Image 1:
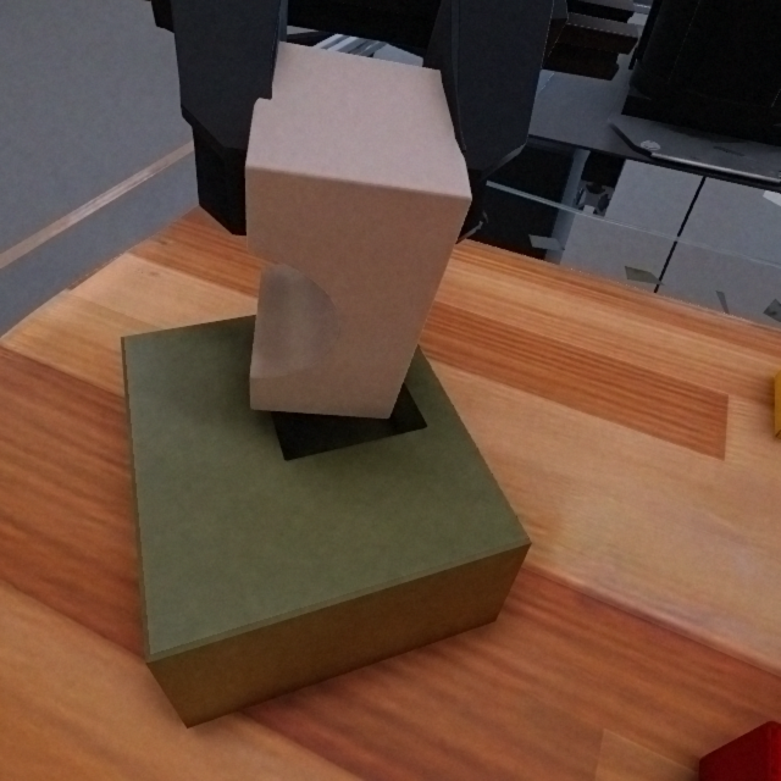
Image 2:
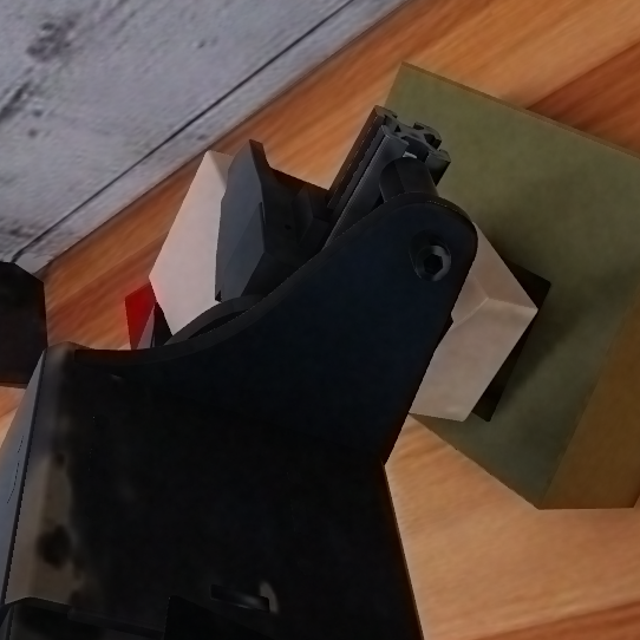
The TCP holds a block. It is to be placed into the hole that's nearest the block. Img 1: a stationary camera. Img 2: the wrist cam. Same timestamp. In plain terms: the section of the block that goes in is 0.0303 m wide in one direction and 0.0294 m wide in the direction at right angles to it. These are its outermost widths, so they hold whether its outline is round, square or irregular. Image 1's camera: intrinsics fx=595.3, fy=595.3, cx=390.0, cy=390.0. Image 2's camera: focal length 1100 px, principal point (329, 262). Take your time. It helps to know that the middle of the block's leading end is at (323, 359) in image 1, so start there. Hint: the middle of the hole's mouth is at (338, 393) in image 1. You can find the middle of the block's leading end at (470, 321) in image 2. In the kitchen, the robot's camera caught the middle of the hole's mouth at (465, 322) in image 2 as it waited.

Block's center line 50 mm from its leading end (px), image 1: (355, 184)
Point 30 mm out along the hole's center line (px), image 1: (338, 287)
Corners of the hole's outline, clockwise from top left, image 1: (255, 361), (381, 337), (428, 427), (284, 461)
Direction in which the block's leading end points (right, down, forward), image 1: [-0.20, 0.51, 0.83]
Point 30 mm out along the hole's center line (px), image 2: (370, 305)
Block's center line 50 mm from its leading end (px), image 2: (256, 279)
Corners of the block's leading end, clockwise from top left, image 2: (476, 222), (541, 309), (463, 424), (409, 332)
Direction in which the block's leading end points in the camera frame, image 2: [0.85, 0.18, 0.50]
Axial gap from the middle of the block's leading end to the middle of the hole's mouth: 6 mm
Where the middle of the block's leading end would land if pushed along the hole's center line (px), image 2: (488, 325)
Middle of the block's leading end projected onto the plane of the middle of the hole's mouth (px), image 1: (323, 378)
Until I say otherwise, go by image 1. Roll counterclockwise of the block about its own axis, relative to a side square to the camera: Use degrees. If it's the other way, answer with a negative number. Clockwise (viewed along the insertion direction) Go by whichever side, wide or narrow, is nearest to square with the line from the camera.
7
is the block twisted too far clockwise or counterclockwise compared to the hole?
clockwise
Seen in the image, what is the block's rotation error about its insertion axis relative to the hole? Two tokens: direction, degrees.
clockwise 16
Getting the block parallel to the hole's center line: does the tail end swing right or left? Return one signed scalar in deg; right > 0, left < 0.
-7
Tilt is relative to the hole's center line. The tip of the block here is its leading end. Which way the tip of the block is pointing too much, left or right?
It points too much to the left.
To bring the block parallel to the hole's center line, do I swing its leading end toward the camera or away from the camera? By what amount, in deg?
Toward, 13°
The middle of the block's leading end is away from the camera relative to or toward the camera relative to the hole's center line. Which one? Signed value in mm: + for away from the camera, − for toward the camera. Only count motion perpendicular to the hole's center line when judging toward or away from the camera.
5
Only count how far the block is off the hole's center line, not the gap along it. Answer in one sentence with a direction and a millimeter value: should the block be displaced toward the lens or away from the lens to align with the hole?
It should be displaced 5 mm toward the lens.
